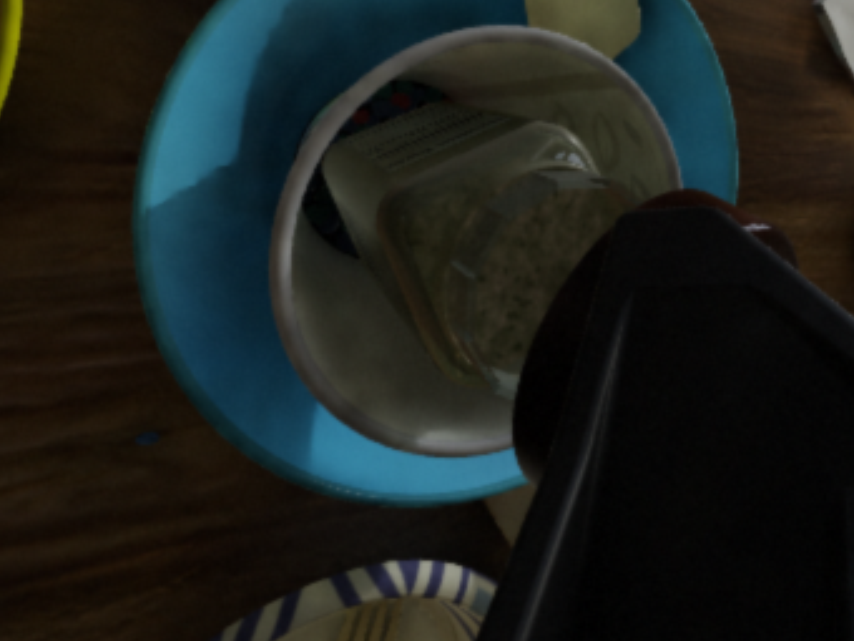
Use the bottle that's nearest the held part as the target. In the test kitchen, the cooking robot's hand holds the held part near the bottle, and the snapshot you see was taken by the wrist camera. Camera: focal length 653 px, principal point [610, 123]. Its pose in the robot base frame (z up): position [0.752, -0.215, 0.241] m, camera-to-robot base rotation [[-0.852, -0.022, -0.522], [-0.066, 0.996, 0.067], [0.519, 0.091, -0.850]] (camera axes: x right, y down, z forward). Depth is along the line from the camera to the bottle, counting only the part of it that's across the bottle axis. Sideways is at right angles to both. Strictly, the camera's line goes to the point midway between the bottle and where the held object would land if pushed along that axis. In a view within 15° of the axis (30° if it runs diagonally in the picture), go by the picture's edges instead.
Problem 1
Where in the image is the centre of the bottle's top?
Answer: [578, 294]
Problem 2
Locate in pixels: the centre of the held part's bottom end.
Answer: [640, 340]
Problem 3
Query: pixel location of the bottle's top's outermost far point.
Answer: [653, 344]
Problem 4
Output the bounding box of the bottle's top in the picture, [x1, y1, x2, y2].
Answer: [465, 179, 672, 411]
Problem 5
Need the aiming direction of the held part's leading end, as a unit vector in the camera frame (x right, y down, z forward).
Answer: [-0.71, -0.29, 0.64]
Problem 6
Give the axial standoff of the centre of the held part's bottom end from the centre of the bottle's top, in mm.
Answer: 19.1
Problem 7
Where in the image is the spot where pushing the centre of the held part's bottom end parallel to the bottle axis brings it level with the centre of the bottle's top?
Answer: [575, 296]
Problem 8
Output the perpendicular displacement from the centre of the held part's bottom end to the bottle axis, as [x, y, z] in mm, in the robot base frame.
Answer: [-0.6, -0.3, 0.0]
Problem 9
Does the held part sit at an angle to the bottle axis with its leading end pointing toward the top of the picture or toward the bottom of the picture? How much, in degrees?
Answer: 1 degree up
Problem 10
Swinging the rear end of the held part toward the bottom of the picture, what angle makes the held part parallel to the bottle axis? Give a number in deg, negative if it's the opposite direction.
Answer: -1
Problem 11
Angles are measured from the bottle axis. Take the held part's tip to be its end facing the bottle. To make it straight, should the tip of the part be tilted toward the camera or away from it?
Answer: The tip should be tilted 20° away from the camera.
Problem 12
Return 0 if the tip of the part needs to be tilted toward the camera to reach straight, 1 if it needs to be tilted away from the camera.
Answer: 1
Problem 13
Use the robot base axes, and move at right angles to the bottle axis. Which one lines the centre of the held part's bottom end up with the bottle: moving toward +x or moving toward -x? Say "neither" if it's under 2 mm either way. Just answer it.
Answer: neither
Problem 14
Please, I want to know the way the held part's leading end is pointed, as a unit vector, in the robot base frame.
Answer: [0.28, -0.20, -0.94]
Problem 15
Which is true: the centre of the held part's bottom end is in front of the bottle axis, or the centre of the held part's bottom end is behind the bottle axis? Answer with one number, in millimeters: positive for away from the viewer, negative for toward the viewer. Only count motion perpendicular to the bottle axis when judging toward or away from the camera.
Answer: -0.4
